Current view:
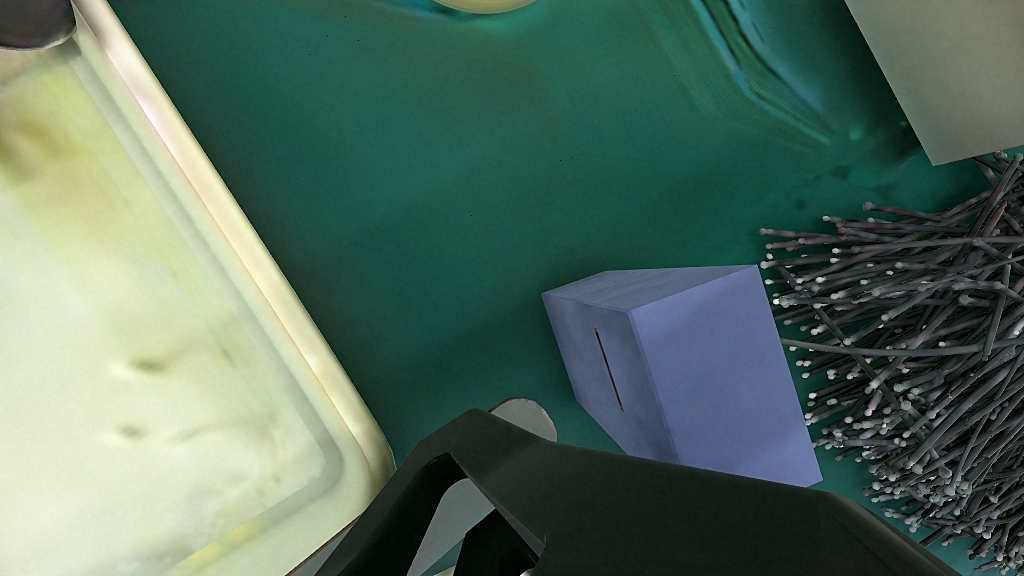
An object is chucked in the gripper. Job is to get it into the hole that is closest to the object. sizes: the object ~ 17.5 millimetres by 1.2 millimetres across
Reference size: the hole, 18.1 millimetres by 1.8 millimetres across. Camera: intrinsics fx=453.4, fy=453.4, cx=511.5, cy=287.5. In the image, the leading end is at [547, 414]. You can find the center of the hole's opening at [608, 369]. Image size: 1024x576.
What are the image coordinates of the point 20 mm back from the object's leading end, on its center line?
[468, 480]
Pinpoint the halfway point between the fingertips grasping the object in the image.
[479, 464]
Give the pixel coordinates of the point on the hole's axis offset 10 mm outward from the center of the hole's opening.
[567, 385]
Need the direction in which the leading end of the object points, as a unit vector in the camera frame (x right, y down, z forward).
[0.78, -0.59, 0.21]
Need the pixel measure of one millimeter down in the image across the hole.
4.6
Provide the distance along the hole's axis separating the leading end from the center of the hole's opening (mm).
17 mm
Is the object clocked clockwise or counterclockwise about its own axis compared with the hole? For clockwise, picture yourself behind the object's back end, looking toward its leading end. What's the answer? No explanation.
clockwise
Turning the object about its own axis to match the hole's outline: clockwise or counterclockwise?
counterclockwise
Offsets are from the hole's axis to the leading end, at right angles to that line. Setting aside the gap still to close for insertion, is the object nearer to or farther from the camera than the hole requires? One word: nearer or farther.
nearer
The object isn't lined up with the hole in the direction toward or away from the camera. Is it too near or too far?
Too near
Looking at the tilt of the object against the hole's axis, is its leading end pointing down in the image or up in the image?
up
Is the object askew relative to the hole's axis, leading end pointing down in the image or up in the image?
up
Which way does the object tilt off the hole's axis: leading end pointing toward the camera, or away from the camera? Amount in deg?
away, 2°
